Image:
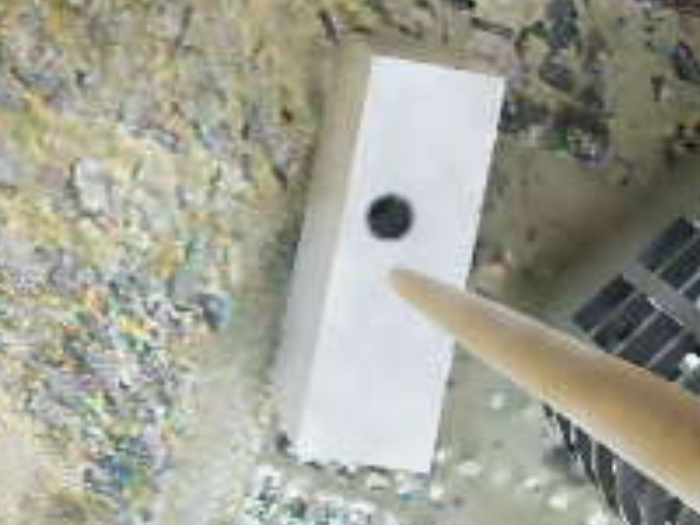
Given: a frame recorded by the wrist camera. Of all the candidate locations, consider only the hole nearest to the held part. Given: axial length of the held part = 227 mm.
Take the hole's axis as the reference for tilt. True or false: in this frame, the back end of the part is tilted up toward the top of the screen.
True

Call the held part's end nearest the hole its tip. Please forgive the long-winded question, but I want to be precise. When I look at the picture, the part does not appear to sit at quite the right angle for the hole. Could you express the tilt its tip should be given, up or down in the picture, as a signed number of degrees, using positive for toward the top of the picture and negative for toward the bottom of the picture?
+4°

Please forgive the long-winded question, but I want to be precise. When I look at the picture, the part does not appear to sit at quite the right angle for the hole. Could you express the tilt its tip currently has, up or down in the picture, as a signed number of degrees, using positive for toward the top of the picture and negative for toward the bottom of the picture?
-4°

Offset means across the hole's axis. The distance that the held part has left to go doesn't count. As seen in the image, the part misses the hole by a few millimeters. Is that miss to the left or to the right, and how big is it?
To the left, 2.7 mm

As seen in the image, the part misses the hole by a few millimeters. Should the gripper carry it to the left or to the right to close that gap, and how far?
To the right, 2.7 mm

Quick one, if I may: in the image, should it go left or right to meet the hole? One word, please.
right

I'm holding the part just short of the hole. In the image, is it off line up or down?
down

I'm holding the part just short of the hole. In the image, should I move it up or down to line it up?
up

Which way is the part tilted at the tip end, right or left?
Left
